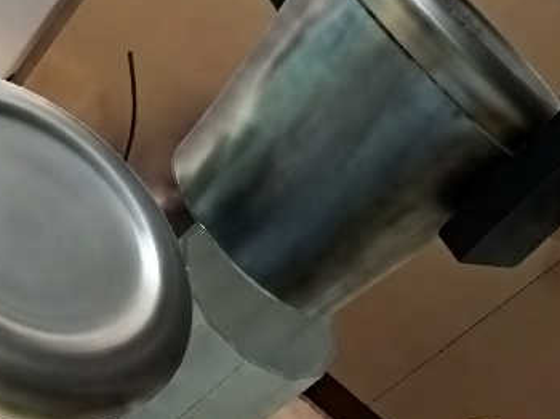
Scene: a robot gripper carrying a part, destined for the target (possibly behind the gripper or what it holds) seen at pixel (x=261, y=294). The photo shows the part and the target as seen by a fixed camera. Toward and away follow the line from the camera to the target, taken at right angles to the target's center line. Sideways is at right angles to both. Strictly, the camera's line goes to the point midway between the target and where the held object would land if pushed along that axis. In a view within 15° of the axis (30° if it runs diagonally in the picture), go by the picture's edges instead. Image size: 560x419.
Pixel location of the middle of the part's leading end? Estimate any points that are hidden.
(256, 228)
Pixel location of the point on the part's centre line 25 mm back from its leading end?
(340, 149)
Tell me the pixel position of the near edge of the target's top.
(218, 336)
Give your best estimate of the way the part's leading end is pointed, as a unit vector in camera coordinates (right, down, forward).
[-0.66, 0.64, 0.38]
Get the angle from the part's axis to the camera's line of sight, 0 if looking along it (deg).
70
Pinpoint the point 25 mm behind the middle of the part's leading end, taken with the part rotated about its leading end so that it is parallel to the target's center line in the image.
(334, 154)
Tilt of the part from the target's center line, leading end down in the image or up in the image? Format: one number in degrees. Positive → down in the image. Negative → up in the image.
0
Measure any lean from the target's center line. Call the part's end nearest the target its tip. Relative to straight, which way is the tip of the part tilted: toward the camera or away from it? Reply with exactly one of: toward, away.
toward
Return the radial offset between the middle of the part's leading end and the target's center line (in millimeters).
11.5
